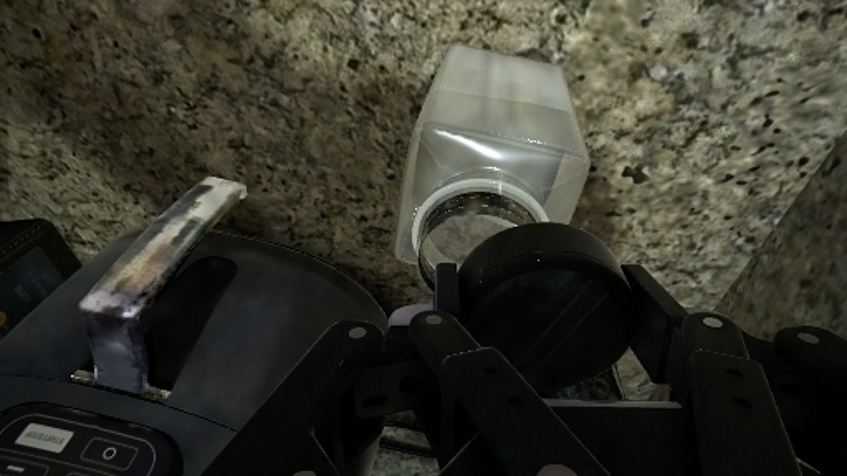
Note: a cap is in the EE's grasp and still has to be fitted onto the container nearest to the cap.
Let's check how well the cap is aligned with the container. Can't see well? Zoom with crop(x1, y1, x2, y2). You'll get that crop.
crop(360, 20, 790, 450)
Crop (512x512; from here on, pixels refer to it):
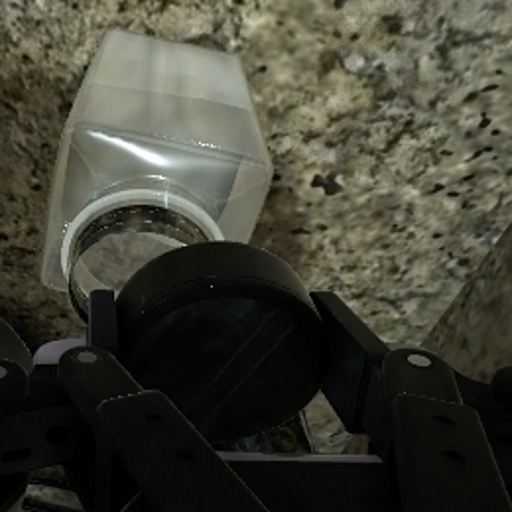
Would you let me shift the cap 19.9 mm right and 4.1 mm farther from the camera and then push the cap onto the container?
No. That move goes the wrong way. Swing the cap's tail end 6 deg left and 2 deg farther from the camera, pivoting on its leading end. Shift the cap 19.9 mm left and 4.1 mm farther from the camera. Then slide it straight on.
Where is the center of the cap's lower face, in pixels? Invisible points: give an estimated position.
(208, 323)
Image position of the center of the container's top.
(140, 293)
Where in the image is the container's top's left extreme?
(63, 291)
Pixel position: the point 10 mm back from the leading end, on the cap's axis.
(213, 347)
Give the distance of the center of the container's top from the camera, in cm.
18.5 cm
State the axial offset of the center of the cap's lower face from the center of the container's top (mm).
18.1
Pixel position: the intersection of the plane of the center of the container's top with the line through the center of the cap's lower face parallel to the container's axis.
(205, 284)
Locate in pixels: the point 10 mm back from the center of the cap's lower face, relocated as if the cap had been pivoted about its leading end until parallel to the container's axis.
(209, 348)
